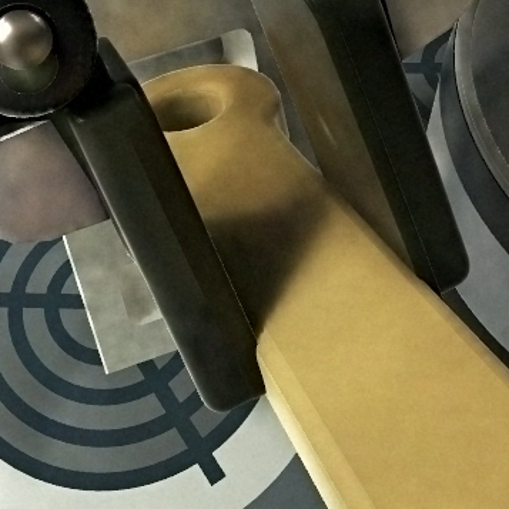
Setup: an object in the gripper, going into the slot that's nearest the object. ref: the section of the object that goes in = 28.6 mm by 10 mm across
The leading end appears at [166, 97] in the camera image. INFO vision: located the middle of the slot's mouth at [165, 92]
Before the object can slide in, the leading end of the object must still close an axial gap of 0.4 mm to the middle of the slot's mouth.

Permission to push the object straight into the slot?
No. Turn the object 4 degrees clockwise, as seen from its back end. Then guide it straight in.
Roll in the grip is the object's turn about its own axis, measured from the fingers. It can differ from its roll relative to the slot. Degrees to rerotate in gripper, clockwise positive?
-6°
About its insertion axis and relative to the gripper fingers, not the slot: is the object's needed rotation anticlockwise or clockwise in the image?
anticlockwise
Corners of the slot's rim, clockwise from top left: [60, 83], [250, 25], [263, 101], [82, 158]
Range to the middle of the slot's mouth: 13.9 cm
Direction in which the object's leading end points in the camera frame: [-0.26, -0.39, 0.89]
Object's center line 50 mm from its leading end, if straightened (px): [281, 267]
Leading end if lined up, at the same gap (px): [166, 93]
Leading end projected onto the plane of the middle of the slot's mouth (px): [165, 96]
